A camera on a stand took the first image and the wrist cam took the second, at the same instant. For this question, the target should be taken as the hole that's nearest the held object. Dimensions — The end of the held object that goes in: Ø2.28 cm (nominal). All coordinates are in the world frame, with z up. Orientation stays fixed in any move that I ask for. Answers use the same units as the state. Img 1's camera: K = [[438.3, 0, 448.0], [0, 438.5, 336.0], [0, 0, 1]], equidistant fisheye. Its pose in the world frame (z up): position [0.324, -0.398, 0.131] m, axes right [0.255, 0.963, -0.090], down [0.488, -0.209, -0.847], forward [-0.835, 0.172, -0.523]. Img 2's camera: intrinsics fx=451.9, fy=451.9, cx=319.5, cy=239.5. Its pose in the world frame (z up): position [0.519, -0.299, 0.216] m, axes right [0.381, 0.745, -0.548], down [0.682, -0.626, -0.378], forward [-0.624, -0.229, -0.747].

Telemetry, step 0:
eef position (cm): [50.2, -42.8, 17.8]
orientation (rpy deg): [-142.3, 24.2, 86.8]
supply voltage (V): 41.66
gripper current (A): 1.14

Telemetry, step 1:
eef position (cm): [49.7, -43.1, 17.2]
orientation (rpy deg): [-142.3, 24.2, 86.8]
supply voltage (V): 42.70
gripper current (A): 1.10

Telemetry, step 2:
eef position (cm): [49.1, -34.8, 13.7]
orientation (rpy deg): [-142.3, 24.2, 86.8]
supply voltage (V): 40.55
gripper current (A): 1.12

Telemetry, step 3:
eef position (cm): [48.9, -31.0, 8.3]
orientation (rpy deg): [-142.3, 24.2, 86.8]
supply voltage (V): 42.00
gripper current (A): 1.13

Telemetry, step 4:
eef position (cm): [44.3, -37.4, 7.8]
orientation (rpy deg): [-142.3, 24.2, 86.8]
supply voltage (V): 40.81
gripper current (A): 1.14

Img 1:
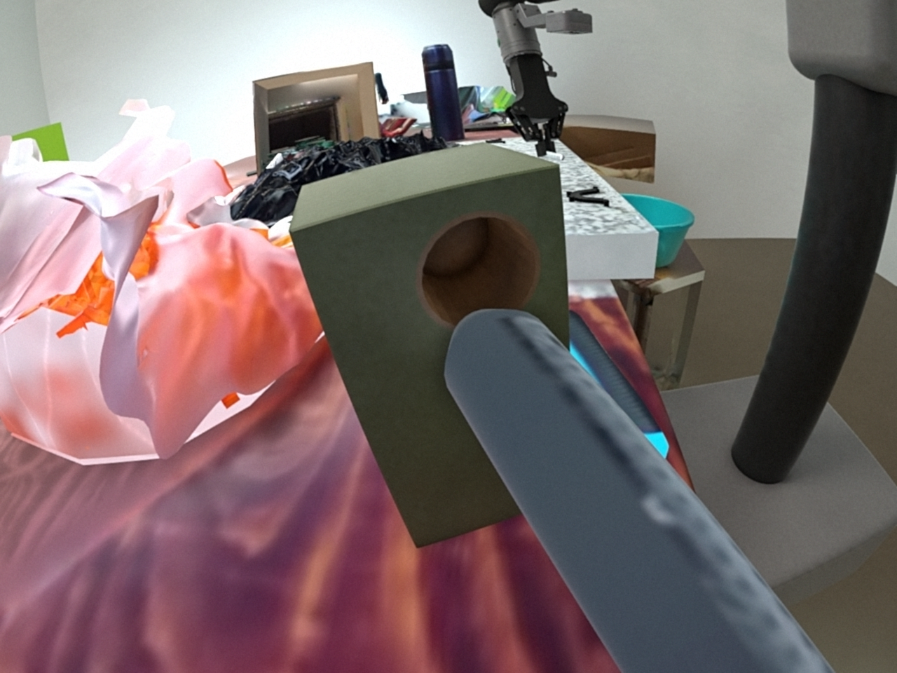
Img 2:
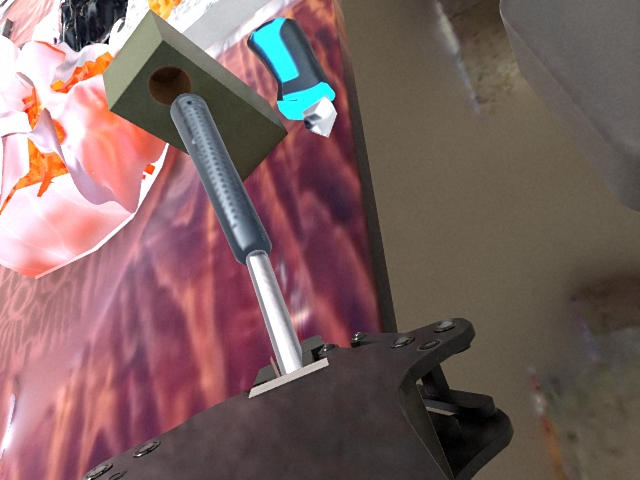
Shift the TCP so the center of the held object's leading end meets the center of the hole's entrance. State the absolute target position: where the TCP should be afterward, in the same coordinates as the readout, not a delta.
[44.0, -37.2, 9.1]
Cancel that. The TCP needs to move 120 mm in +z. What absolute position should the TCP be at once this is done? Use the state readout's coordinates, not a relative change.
[44.3, -37.4, 19.8]
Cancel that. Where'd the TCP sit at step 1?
[49.7, -43.1, 17.2]
